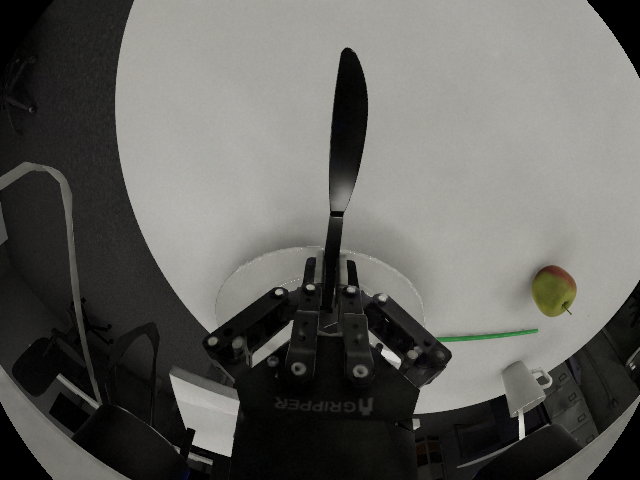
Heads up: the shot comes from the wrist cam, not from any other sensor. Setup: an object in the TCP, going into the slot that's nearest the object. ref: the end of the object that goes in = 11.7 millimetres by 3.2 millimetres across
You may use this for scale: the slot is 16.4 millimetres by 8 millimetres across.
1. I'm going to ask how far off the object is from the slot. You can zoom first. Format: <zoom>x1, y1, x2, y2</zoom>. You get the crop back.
<zoom>290, 250, 390, 350</zoom>
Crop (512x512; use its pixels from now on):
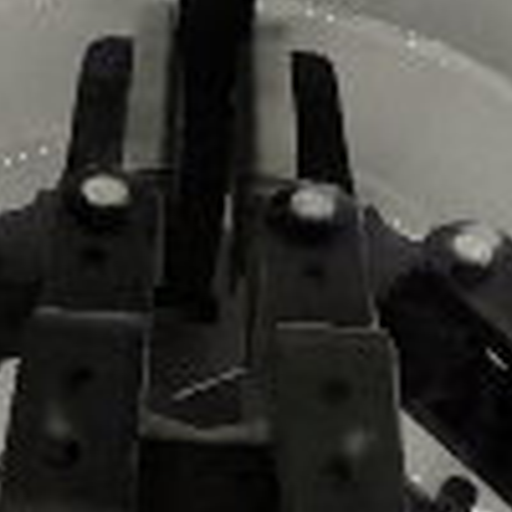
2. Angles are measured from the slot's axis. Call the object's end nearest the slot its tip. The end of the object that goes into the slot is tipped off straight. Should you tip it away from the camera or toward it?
toward
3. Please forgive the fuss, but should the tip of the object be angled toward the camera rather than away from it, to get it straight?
Yes
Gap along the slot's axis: 2.1 mm
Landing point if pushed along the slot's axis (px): (175, 309)
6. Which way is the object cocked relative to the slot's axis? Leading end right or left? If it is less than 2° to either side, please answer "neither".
neither
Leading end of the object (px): (176, 301)
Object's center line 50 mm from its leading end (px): (197, 138)
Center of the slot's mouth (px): (175, 306)
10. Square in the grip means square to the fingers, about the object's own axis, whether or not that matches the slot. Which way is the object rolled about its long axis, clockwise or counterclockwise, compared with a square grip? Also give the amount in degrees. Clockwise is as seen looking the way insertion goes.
Counterclockwise, 2°
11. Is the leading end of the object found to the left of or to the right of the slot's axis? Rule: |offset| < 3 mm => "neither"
neither
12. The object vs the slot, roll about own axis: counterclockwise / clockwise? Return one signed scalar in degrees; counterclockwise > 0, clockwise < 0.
1
